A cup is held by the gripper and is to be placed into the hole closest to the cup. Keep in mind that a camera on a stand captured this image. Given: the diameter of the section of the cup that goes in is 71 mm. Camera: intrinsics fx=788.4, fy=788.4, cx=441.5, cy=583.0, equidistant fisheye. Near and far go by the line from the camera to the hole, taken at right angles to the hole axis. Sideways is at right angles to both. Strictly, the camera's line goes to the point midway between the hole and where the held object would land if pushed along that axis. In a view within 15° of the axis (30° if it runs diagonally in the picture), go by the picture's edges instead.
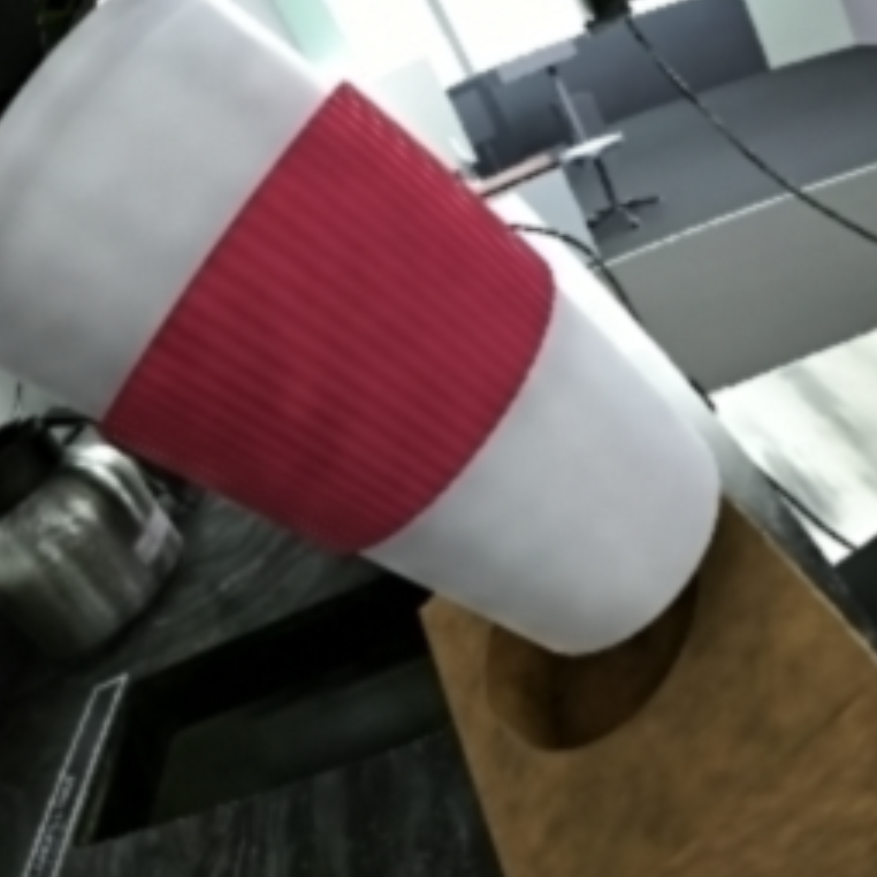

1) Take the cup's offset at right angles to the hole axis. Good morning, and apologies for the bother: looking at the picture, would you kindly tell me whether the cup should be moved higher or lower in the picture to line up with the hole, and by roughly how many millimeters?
Lower, by 22.7 mm
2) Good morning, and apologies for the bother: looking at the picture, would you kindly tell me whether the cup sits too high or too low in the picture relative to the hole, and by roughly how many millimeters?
Too high, by 22.7 mm
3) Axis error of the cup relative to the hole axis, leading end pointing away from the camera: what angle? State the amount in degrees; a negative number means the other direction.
-3
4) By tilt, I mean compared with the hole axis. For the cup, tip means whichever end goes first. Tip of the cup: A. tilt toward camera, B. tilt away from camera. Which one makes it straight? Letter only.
B
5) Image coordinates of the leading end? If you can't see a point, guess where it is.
(616, 538)
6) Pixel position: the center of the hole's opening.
(582, 619)
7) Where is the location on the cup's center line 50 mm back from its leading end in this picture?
(473, 430)
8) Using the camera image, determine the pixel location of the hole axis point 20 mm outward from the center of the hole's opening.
(531, 586)
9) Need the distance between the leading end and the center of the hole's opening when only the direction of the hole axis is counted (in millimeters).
7.7 mm
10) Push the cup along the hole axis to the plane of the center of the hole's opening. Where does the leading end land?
(634, 551)
